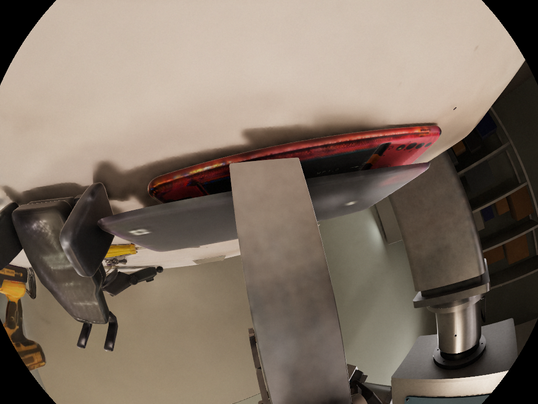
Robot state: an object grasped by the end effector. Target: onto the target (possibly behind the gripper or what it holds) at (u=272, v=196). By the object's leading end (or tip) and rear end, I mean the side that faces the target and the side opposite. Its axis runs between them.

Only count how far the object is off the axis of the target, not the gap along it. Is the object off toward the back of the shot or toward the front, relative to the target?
Toward the front
